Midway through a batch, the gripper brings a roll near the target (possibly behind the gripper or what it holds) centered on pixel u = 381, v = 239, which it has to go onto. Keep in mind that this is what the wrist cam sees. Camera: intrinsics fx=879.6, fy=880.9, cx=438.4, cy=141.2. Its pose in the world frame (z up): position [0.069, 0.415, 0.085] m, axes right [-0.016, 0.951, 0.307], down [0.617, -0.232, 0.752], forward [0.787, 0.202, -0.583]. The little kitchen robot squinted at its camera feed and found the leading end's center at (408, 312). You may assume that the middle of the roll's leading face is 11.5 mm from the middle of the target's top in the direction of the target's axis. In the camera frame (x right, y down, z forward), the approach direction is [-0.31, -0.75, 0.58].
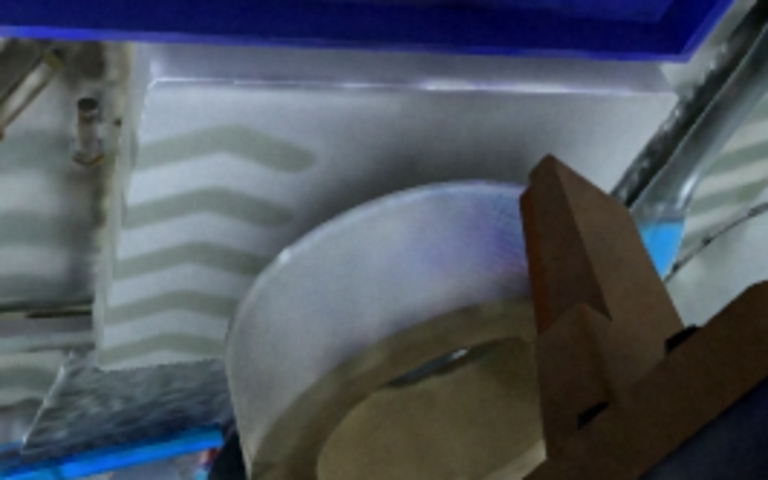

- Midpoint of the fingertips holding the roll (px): (431, 339)
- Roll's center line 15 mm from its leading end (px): (443, 400)
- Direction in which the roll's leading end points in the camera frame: [-0.33, -0.66, 0.67]
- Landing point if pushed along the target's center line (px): (386, 246)

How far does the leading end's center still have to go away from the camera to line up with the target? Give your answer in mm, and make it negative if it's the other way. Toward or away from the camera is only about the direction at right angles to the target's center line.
-2.6

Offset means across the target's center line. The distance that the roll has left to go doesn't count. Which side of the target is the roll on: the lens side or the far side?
the far side

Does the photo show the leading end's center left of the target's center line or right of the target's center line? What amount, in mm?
Right, 0.4 mm

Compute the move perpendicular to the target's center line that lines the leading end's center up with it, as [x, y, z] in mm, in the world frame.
[-2.5, -0.7, 0.0]

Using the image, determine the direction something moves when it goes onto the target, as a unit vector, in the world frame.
[0.00, 0.00, -1.00]

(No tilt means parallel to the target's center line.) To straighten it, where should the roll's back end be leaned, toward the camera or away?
It should be leaned away from the camera.

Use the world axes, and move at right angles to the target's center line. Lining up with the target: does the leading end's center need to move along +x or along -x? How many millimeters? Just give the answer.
-x, 2.5 mm
